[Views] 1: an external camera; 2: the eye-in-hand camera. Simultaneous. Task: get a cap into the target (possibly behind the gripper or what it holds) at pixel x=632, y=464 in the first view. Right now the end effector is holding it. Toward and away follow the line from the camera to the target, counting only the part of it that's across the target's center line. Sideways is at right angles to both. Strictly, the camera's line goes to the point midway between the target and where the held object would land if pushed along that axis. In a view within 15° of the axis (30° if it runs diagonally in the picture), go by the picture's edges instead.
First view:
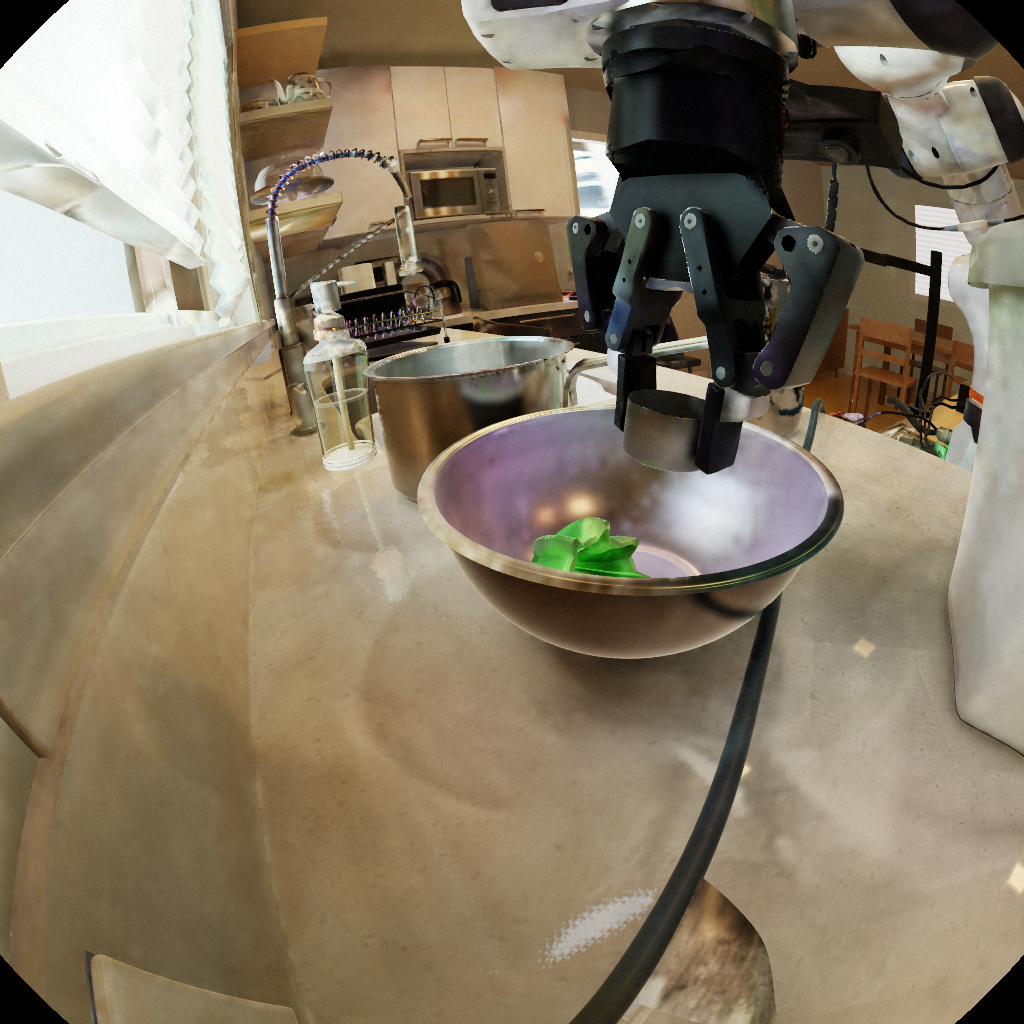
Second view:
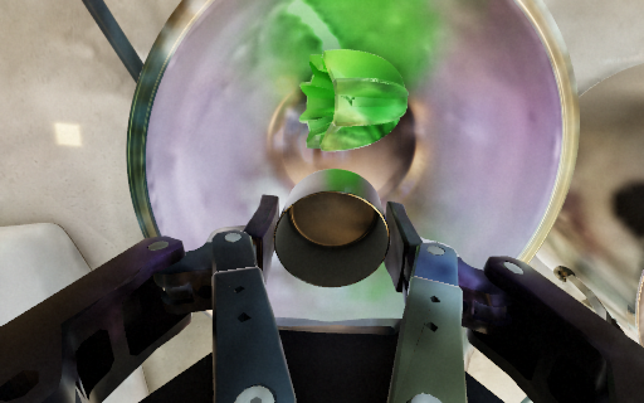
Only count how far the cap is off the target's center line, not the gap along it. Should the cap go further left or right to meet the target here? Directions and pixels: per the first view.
left
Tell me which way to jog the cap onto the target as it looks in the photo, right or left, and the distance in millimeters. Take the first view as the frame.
Left, 15.3 millimeters
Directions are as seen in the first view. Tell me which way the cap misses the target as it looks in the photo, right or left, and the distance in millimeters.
Right, 15.3 millimeters
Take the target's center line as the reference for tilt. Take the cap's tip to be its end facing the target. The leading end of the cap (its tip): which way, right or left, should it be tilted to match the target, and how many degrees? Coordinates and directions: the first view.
Right, 8°
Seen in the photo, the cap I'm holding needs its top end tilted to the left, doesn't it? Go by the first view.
Yes
